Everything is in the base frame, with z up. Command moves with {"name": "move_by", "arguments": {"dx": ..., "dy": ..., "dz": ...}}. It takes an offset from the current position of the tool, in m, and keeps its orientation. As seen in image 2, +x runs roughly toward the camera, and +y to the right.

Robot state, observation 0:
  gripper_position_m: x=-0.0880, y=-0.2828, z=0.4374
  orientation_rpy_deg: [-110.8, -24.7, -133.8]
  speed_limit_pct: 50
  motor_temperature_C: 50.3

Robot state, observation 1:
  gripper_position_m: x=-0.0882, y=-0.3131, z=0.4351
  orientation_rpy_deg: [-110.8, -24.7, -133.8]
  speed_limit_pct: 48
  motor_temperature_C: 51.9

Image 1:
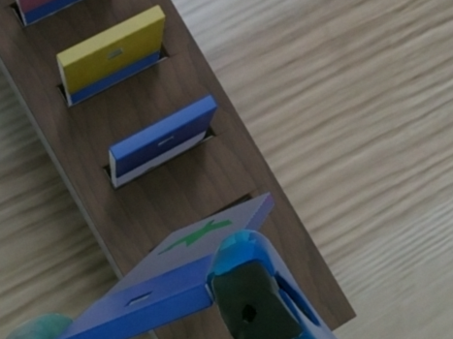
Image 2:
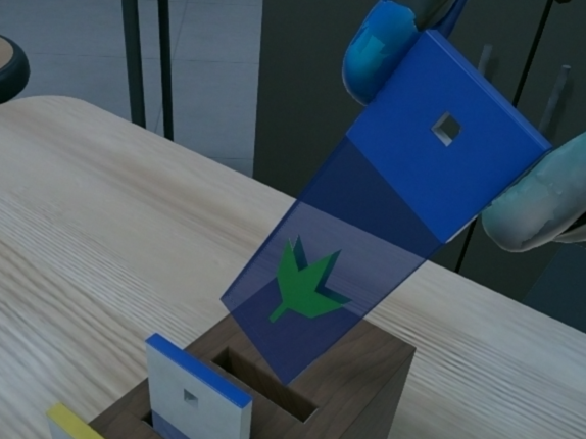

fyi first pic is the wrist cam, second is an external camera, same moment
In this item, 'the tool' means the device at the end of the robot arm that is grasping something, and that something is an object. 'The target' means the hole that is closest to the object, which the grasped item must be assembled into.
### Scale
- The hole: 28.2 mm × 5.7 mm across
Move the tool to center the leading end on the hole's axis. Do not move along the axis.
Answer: {"name": "move_by", "arguments": {"dx": 0.0014, "dy": 0.0030, "dz": 0.0000}}
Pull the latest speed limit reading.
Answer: 48%
